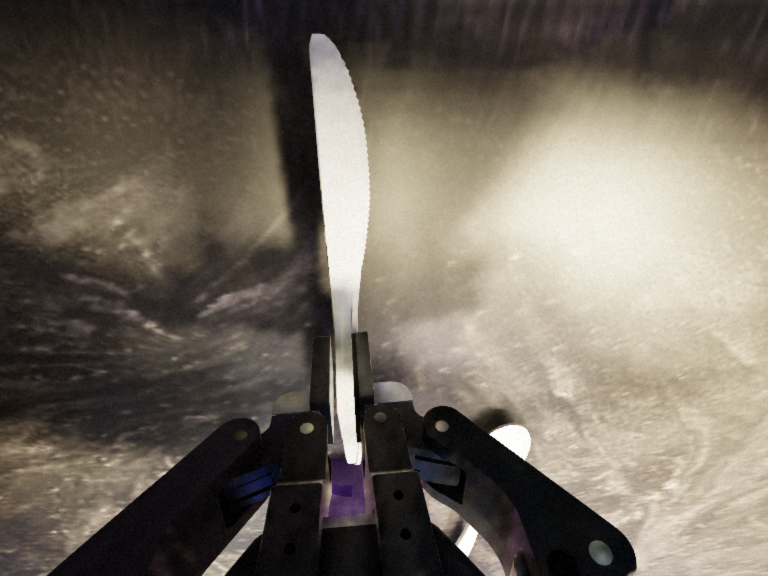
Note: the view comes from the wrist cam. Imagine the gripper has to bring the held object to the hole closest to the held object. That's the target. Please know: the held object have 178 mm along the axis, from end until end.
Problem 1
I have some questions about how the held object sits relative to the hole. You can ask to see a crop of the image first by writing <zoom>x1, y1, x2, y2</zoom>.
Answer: <zoom>300, 390, 450, 540</zoom>
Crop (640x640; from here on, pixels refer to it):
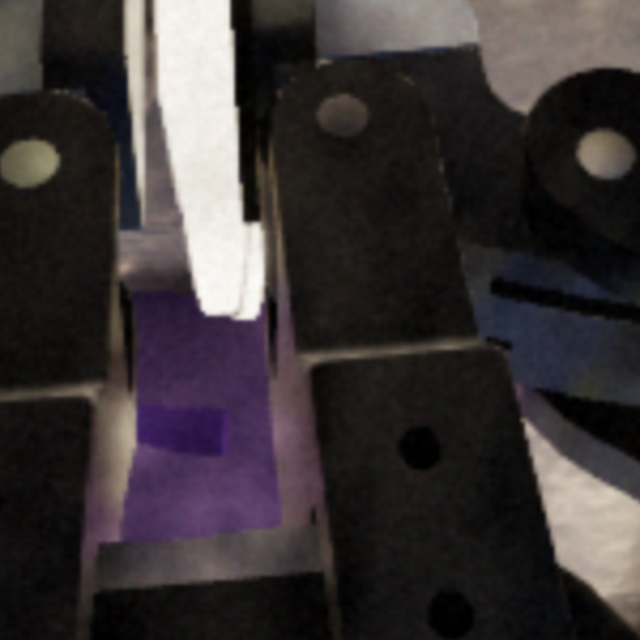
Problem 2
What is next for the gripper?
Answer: Tilt the held object's rear end 8.0° right, pivoting on its leading end. Move the held object 4.3 mm left. Then push it straight in.
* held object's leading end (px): (229, 308)
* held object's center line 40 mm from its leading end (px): (218, 48)
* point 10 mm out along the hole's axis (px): (182, 375)
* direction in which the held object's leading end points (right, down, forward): [-0.01, 0.88, 0.48]
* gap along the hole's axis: 23.6 mm
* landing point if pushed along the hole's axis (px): (207, 442)
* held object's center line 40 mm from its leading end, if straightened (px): (273, 45)
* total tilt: 8.2°
